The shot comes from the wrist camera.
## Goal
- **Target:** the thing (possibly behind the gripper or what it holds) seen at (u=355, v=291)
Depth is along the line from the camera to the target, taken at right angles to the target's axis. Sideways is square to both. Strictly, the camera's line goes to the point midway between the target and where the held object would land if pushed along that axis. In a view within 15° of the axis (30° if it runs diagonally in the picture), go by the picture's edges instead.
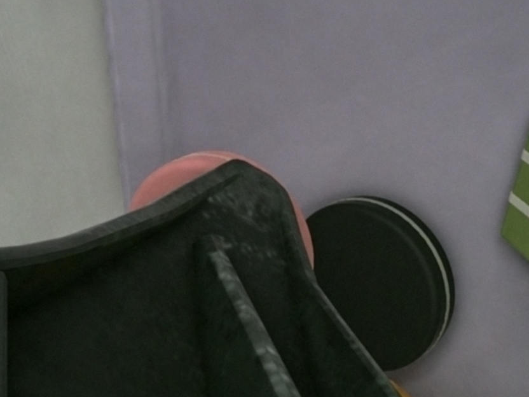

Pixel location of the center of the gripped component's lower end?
[228, 243]

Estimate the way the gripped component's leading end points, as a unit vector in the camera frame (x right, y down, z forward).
[0.50, -0.31, 0.81]

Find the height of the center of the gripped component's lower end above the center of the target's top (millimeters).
36 mm

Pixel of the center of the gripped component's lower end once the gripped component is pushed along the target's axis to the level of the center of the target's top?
[317, 204]

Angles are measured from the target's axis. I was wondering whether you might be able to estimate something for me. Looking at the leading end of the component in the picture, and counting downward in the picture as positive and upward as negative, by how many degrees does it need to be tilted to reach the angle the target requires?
+6°

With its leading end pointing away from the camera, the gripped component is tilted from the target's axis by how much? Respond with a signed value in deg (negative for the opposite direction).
7

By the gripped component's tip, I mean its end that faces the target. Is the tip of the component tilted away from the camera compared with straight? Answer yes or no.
yes

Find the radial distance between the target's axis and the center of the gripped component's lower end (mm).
25 mm
